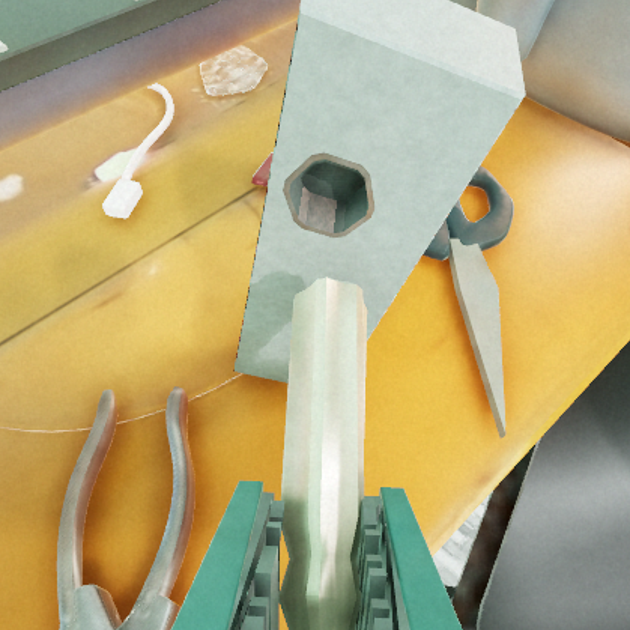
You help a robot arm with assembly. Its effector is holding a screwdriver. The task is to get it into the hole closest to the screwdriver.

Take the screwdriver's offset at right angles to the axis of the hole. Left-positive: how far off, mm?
-2.6 mm
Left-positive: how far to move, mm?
2.6 mm
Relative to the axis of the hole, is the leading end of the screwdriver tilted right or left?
left
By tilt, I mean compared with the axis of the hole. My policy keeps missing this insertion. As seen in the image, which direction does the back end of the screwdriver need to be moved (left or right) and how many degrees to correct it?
Left, 3 degrees
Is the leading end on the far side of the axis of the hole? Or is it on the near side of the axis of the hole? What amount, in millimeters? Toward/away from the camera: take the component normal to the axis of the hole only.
far side, 7.7 mm
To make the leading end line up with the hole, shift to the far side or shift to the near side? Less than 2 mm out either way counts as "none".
near side
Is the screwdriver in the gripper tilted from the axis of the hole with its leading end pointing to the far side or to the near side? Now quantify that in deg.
far side, 1°
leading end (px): (331, 294)
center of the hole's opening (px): (329, 199)
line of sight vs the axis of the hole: 38°
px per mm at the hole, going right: 4.6
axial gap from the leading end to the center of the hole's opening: 19.1 mm
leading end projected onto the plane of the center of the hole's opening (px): (337, 230)
